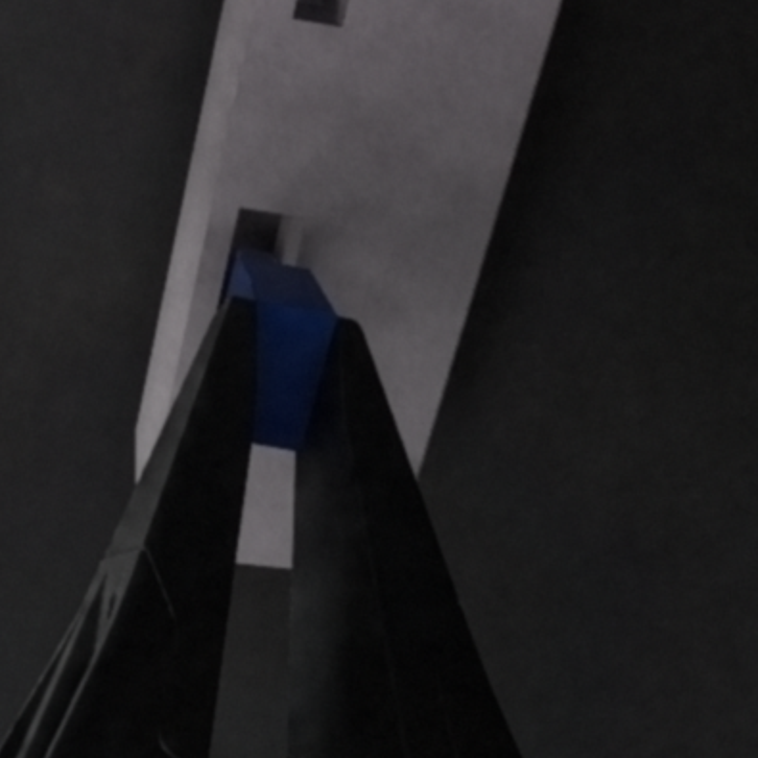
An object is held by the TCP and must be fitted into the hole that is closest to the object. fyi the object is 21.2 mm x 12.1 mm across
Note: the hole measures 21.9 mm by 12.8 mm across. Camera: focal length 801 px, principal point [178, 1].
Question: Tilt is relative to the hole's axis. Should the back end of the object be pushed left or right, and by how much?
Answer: Left, 4°

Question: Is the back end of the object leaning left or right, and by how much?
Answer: Right, 4°

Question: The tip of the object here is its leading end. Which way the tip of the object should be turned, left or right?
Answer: It should be turned to the right.

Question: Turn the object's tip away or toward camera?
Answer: toward

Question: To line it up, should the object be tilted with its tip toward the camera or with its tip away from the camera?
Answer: Tilt it 9° with its tip toward the camera.

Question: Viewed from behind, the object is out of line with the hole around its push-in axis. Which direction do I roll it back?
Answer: Counterclockwise

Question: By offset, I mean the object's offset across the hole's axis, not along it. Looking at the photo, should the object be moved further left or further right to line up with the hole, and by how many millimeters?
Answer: Further right, 4 mm

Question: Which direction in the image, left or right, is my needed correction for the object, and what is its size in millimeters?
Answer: Right, 4 mm

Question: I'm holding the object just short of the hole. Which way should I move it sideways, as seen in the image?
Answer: Right.
